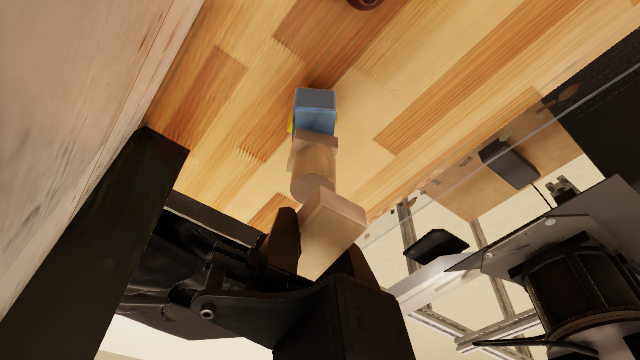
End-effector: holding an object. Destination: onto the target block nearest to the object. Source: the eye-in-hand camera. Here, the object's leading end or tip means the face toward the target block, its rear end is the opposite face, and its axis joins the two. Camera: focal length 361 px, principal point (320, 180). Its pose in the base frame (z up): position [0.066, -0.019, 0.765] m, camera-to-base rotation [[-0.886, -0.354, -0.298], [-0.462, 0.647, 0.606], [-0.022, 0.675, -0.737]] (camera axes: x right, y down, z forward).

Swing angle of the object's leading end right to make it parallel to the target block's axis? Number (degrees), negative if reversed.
1
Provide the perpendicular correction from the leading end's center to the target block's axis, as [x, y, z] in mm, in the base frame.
[-1.5, 3.4, 0.0]
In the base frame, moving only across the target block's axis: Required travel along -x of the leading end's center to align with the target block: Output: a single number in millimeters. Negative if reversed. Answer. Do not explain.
1.5
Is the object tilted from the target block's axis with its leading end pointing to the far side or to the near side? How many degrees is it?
Far side, 7°
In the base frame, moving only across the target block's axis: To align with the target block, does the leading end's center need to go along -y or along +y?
+y
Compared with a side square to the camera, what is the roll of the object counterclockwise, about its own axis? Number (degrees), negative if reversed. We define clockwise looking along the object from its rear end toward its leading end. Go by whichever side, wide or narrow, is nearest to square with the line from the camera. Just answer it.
-31
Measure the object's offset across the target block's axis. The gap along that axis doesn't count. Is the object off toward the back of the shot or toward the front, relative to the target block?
Toward the front
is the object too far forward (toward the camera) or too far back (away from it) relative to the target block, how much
too far forward, 3.8 mm
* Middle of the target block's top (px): (312, 191)
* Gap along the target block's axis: 36.5 mm
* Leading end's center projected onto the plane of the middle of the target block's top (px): (313, 186)
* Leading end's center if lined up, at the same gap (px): (310, 236)
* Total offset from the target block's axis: 3.8 mm
